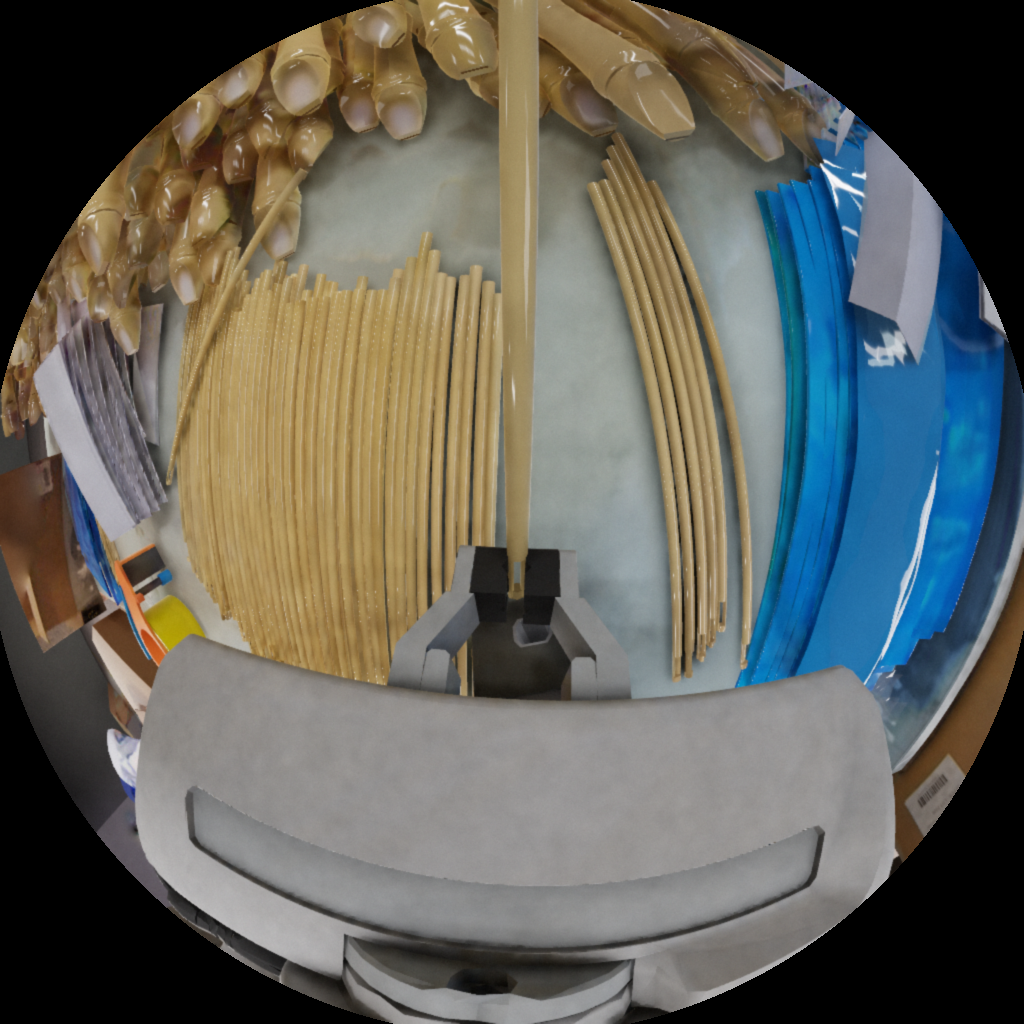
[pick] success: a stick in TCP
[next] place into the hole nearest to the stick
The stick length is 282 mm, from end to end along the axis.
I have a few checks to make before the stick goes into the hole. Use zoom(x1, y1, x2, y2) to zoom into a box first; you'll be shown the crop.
zoom(450, 520, 590, 660)
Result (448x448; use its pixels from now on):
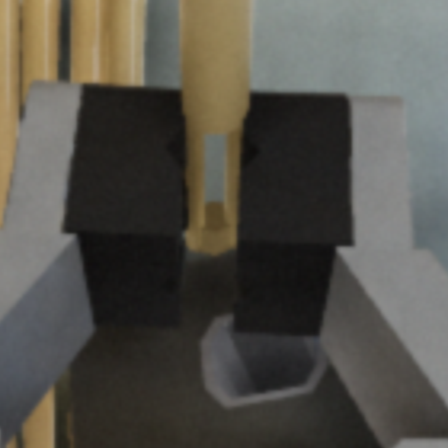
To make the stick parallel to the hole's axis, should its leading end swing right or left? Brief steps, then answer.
Leading end at [213, 239]
30 mm back along its center line: [215, 48]
If it were straight, that would be at [134, 57]
The difference has a component of 78.5 px right
At about 11.99 px/mm, that's 78.5 / 11.99 = 6.5 mm
Its rear end leans asin(6.5 / 30) = 13° that way, so its leading end points left
=> right
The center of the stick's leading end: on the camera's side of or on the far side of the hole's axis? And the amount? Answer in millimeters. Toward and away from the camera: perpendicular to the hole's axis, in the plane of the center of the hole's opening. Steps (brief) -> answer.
Leading end at [213, 239], hole at [263, 353]
Gap along the axis ≈ 15.4 mm
Pushed straight in, it lands at [243, 307]
Its miss has a component of 50.1 px away from the camera
Scale that way ≈ 7.71 px/mm
Offset = 50.1 / 7.71 = 6.5 mm
=> far side, 6.5 mm
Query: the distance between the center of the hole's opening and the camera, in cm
13.1 cm
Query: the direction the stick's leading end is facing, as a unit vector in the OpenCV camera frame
[0.00, 0.71, 0.71]
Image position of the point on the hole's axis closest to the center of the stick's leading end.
[234, 289]
